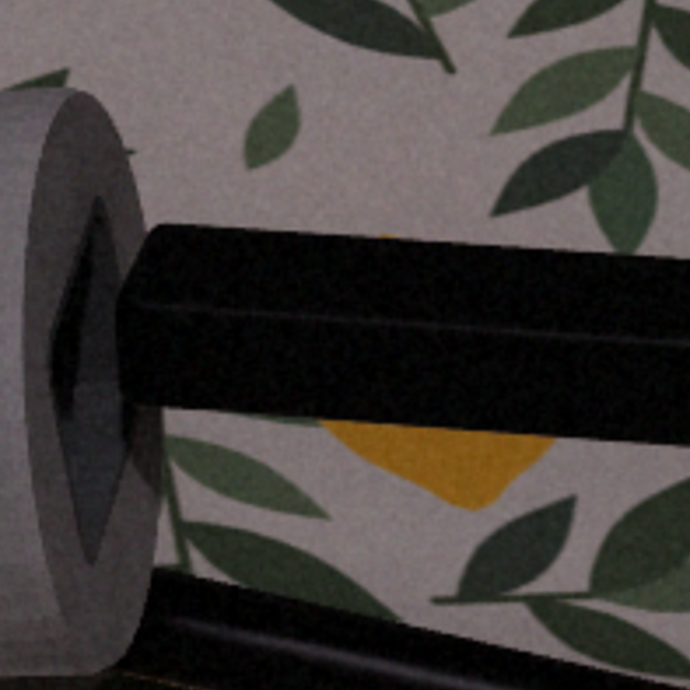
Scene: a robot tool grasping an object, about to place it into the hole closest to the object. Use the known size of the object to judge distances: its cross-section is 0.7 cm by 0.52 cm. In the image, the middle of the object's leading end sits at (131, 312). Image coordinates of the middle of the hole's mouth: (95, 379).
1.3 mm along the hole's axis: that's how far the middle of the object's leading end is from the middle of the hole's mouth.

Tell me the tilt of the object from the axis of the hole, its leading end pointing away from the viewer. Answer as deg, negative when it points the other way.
-1
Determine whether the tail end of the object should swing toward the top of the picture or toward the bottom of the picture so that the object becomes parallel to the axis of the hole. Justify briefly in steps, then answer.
Leading end at (131, 312)
20 mm back along its center line: (637, 348)
If it were straight, that would be at (636, 289)
The difference has a component of 59.7 px toward the bottom of the picture
At about 25.83 px/mm, that's 59.7 / 25.83 = 2.3 mm
Its tail end leans asin(2.3 / 20) = 7° that way, so its leading end points toward the top of the picture
Final answer: up
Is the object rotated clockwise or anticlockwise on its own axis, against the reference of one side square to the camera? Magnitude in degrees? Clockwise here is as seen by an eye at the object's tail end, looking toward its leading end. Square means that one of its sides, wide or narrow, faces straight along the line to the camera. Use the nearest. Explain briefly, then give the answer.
Across its leading end, its midline runs from (128, 254) to (133, 370)
Square to the camera, that would run from (136, 246) to (126, 378)
So it's rolled about 29° anticlockwise
Final answer: 29° anticlockwise
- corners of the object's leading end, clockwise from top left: (148, 213), (153, 327), (114, 412), (108, 296)
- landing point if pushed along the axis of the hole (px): (98, 314)
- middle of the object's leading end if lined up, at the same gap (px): (128, 378)
